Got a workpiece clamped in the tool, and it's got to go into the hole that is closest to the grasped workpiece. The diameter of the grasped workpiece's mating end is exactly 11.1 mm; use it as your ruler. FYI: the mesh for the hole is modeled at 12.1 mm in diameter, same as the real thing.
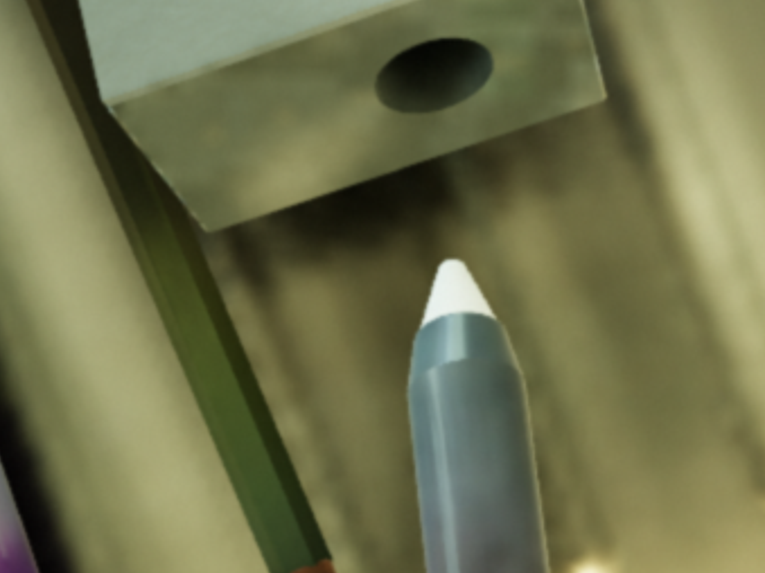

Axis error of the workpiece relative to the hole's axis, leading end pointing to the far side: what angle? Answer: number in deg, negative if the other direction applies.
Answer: 9

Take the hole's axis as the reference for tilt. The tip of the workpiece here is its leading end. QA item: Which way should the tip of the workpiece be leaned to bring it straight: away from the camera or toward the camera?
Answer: The tip should be leaned 9° toward the camera.

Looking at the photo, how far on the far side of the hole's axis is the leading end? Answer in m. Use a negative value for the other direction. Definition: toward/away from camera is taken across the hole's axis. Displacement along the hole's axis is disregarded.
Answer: 0.000

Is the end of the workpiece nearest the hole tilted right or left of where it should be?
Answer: right

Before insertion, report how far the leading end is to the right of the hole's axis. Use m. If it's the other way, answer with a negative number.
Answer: -0.003
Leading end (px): (451, 265)
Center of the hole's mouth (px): (434, 76)
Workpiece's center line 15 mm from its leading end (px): (467, 400)
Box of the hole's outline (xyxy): [374, 38, 493, 113]
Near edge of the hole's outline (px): (425, 41)
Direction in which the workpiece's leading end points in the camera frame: [-0.11, -0.93, 0.34]
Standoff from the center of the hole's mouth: 0.020 m
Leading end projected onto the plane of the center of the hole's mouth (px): (403, 88)
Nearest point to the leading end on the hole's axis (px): (482, 254)
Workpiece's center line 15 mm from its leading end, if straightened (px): (489, 406)
